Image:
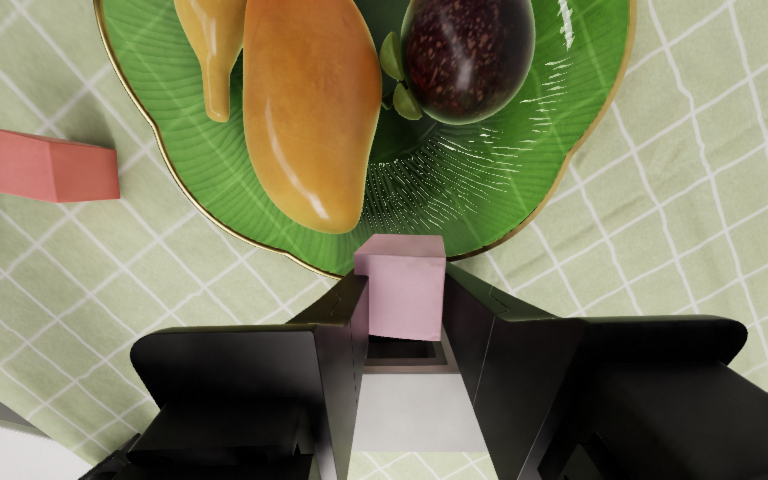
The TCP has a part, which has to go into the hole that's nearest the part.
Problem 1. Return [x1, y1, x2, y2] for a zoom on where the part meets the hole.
[300, 180, 600, 480]
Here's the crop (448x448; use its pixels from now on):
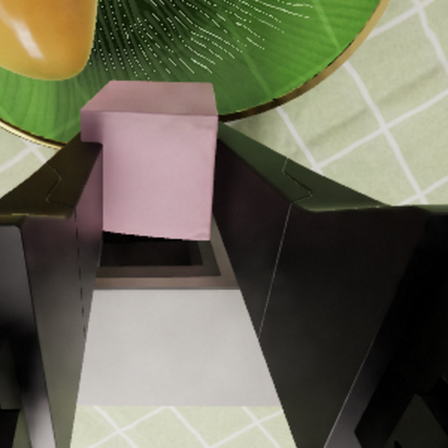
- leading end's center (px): (153, 201)
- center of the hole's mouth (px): (145, 228)
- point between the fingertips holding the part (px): (145, 132)
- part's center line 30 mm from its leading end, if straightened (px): (152, 107)
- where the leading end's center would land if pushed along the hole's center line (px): (153, 252)
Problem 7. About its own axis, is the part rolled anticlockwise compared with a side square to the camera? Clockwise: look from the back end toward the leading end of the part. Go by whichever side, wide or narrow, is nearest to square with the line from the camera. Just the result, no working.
no
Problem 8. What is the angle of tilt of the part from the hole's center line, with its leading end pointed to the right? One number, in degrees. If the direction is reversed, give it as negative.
-1
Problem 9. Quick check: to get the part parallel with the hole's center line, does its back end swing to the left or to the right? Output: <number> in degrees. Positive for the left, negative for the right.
1
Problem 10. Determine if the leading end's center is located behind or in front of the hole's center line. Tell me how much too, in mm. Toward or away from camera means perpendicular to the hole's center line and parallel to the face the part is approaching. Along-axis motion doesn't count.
in front, 11.8 mm
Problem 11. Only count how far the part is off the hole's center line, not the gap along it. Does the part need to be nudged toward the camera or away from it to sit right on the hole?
Away from it
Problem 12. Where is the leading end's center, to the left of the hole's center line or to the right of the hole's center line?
right
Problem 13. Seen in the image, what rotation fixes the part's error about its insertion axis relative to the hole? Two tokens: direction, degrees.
anticlockwise 11
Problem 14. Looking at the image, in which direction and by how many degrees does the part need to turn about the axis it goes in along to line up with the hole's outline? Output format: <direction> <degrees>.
counterclockwise 11
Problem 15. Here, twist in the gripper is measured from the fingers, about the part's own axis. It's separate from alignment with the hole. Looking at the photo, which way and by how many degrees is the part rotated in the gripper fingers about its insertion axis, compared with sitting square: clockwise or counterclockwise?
clockwise, 14°
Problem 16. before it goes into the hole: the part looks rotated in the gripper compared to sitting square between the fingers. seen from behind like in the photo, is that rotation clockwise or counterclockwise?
clockwise
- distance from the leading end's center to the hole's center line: 12.1 mm
